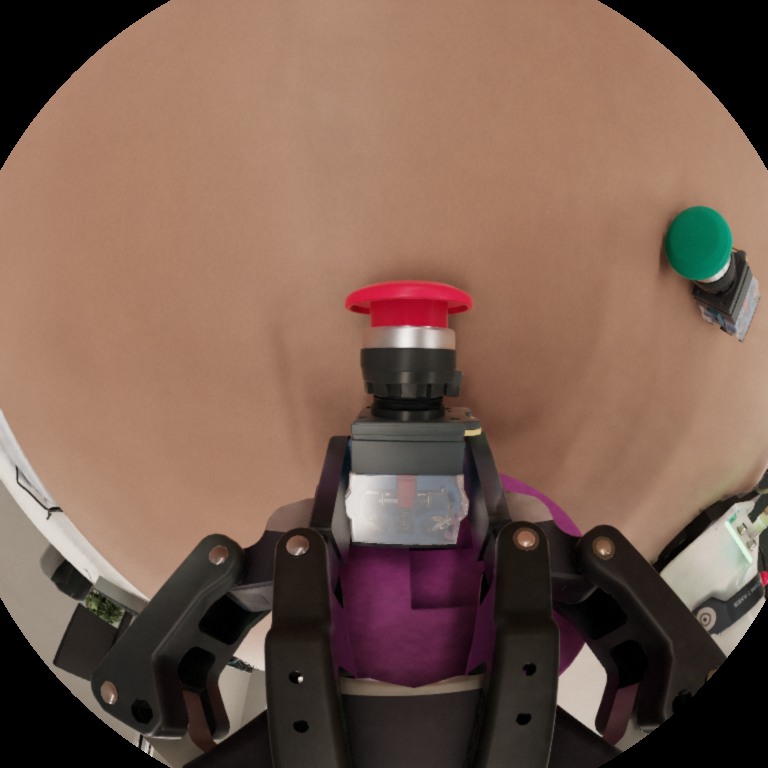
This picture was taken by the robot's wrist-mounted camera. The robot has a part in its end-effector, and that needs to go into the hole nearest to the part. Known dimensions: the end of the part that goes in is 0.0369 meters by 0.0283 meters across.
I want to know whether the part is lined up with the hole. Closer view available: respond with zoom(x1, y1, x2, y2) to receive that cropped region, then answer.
zoom(240, 328, 680, 768)
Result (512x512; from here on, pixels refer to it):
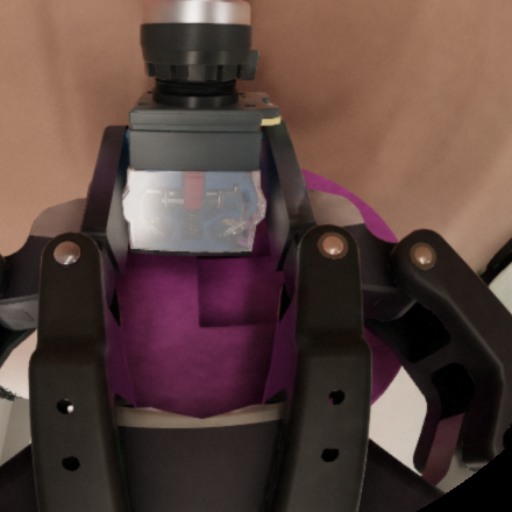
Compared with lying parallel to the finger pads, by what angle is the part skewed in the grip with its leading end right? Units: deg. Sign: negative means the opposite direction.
-3
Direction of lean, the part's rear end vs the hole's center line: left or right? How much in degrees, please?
Left, 8°
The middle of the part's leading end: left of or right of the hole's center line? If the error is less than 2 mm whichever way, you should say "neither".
Left
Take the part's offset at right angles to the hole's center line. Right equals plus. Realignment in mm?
24.6 mm
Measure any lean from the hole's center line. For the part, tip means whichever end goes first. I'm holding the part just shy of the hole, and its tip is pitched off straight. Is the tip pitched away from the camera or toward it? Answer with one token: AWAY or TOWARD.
TOWARD
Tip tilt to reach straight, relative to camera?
23° away from the camera.
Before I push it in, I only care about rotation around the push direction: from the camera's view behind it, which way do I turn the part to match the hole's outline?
Counterclockwise
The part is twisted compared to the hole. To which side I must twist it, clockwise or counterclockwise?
Counterclockwise
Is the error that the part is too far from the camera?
Yes
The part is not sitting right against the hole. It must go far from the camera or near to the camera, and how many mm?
Near to the camera, by 6.1 mm.
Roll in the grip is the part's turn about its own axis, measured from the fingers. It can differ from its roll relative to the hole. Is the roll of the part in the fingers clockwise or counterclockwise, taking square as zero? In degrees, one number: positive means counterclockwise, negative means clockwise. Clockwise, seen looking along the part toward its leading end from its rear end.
-1
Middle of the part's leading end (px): (191, 232)
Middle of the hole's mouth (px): (263, 277)
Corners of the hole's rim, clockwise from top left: (196, 238), (312, 232), (334, 313), (198, 327)
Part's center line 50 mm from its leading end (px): (195, 66)
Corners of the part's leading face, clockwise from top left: (144, 208), (239, 210), (250, 259), (130, 256)
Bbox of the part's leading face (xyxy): [130, 208, 250, 259]
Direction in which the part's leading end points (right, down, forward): [-0.01, 1.00, 0.09]
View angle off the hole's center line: 30°
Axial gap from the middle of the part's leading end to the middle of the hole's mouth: 6.5 mm
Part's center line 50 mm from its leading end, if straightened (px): (204, 95)
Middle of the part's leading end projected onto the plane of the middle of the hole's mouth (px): (189, 243)
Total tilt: 24°
